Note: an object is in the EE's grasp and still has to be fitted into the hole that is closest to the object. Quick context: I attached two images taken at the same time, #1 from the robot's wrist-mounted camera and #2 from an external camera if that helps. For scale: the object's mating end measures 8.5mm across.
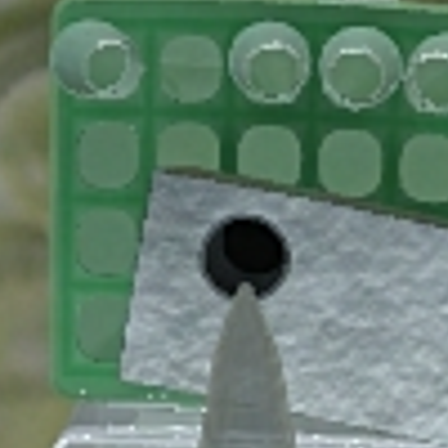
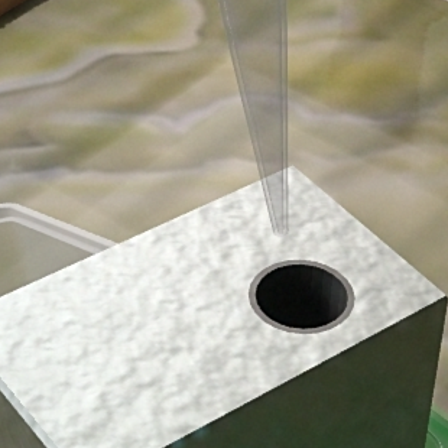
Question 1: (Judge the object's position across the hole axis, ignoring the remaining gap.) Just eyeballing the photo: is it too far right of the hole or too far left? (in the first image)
It's too far right.

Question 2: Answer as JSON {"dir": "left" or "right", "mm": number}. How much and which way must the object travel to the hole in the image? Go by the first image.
{"dir": "left", "mm": 1}

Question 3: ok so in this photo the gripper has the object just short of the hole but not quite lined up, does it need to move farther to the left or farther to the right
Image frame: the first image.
farther to the left

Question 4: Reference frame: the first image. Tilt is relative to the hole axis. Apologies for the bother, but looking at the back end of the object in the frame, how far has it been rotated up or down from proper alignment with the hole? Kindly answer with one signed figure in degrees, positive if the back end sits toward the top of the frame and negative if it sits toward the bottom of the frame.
-8°

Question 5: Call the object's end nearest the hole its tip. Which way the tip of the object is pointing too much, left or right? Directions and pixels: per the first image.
It points too much to the left.

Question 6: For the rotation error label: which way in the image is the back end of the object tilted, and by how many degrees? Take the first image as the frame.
Right, 3°

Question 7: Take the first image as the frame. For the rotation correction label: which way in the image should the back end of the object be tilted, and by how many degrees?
Left, 3°

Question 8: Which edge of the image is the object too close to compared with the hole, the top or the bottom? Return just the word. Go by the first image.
bottom

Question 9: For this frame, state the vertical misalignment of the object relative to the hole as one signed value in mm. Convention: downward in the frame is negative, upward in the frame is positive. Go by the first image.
-4 mm

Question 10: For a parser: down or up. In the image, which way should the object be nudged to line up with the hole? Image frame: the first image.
up
